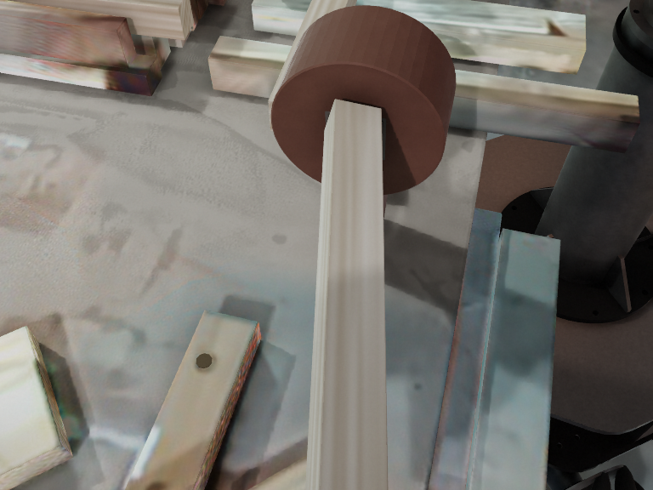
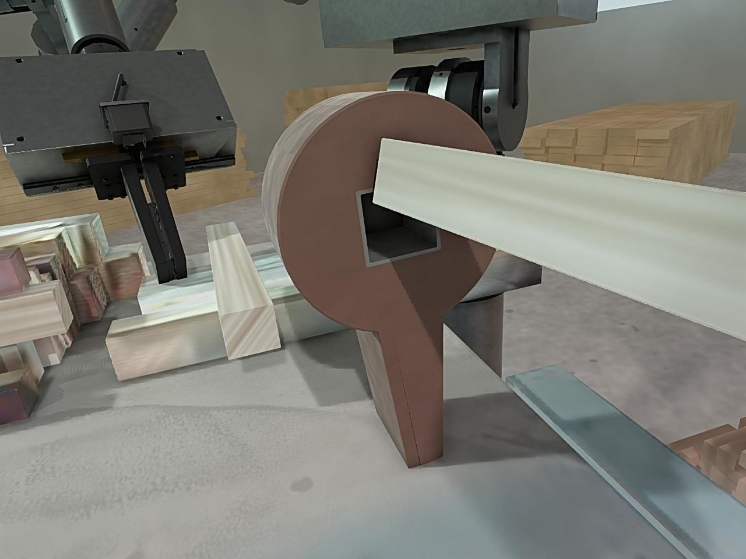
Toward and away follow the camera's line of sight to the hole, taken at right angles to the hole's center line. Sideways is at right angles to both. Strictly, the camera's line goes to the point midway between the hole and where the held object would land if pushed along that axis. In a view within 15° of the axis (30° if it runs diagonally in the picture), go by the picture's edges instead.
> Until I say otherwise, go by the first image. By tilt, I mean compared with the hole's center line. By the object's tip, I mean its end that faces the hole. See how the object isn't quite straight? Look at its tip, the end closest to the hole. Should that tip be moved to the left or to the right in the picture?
Right

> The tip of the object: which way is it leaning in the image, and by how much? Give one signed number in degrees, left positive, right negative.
12°

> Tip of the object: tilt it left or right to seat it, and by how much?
Right by 12°

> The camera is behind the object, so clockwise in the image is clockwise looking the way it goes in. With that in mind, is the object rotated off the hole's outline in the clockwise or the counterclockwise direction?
It's rotated off in the clockwise direction.

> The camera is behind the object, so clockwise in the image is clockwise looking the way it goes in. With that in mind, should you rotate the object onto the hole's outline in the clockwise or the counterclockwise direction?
Rotate it in the counterclockwise direction.

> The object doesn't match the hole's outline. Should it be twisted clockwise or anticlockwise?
anticlockwise

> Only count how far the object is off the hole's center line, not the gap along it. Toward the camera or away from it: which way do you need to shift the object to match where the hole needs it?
Away
